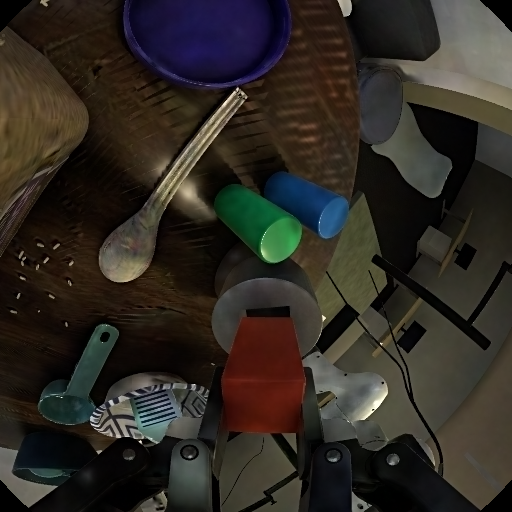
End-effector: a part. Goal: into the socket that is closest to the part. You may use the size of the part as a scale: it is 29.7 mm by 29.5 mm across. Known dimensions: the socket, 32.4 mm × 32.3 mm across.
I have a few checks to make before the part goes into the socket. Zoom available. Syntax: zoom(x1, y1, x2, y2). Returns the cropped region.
zoom(160, 250, 370, 460)
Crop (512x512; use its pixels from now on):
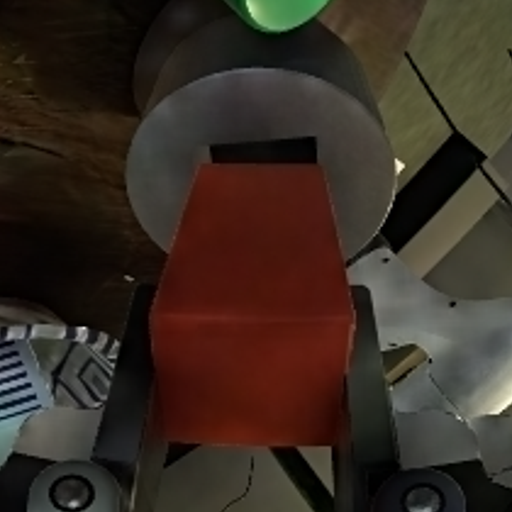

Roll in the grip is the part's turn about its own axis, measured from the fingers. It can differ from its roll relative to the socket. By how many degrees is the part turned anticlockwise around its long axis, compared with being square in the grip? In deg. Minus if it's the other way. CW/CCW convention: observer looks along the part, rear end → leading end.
0
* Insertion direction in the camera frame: [0.06, -0.33, 0.94]
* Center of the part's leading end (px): (260, 218)
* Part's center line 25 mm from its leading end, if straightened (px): (257, 293)
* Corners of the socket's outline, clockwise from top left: (190, 146), (318, 135), (324, 233), (209, 240)
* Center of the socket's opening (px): (260, 192)
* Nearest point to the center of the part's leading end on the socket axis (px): (259, 224)

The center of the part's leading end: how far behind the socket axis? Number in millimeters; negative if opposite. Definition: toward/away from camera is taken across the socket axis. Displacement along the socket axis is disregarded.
-2.1
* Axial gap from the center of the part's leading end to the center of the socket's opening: 13.2 mm
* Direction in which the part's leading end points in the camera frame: [0.07, -0.13, 0.99]
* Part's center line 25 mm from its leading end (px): (257, 273)
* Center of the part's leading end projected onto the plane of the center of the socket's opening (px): (261, 186)

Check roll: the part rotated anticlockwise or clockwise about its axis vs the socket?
Clockwise

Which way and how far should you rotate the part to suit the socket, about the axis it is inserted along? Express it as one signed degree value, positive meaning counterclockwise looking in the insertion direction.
+6°

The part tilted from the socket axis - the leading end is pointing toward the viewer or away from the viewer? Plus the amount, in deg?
12° away

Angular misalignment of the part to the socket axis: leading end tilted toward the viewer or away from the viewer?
Away
